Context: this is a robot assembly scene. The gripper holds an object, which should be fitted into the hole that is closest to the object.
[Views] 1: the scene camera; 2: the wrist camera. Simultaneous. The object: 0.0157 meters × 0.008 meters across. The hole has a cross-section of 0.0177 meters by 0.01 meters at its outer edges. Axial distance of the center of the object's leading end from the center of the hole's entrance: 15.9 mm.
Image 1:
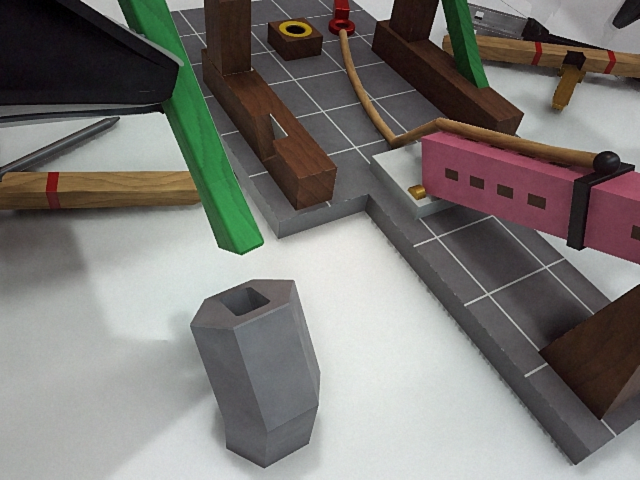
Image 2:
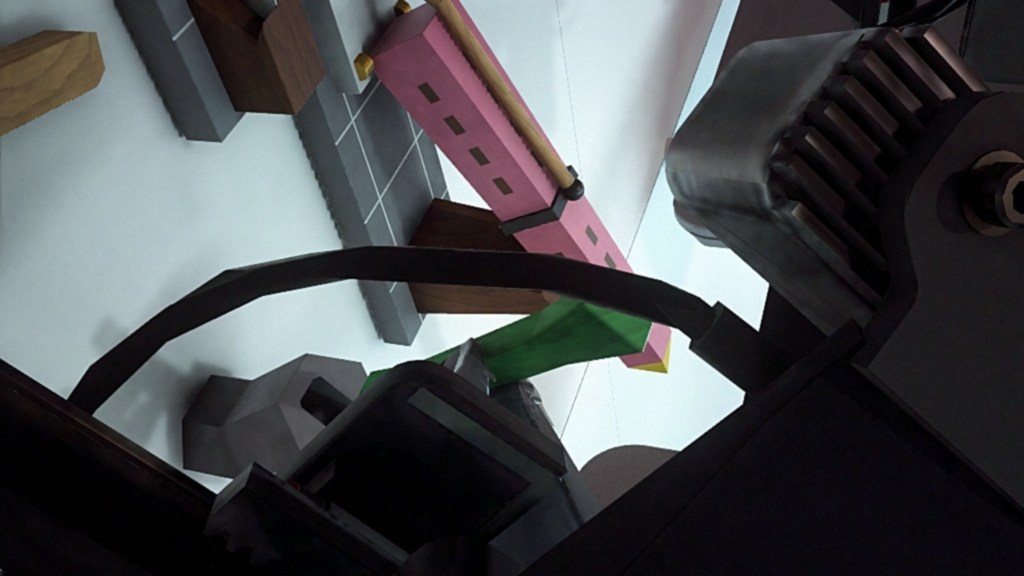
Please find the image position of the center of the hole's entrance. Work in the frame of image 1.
(243, 300)
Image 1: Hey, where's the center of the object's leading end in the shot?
(242, 247)
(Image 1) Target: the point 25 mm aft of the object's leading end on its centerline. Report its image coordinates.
(204, 156)
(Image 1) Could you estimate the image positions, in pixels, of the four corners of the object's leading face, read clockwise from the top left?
(218, 250), (244, 238), (267, 243), (239, 257)
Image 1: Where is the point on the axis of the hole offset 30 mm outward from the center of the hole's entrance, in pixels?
(210, 197)
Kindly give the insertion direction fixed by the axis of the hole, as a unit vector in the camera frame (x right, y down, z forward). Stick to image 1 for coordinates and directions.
[0.24, 0.92, 0.29]
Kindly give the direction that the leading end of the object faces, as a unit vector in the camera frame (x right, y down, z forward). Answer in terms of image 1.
[0.33, 0.90, 0.28]
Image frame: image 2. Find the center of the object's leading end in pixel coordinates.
(388, 400)
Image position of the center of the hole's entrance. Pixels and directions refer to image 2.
(334, 409)
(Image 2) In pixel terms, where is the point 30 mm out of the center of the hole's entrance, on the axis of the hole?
(401, 382)
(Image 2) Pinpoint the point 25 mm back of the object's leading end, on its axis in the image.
(442, 379)
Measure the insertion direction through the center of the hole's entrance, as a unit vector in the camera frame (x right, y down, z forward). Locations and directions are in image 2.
[-0.64, 0.29, 0.71]
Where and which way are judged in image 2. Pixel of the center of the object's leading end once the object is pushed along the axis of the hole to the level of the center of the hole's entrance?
(354, 413)
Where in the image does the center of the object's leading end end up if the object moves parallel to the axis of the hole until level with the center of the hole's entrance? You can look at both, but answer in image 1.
(259, 302)
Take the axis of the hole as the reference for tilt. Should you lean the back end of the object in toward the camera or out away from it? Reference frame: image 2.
away
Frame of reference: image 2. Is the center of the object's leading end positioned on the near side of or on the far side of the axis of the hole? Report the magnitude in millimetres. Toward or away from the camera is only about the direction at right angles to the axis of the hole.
far side, 5.1 mm
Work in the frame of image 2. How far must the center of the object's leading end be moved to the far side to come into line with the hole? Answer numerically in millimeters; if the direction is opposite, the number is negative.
-5.1
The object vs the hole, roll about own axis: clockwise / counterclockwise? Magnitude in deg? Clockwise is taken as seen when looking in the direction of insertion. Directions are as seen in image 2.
counterclockwise, 3.0°
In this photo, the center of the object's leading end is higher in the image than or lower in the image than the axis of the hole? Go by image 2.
lower
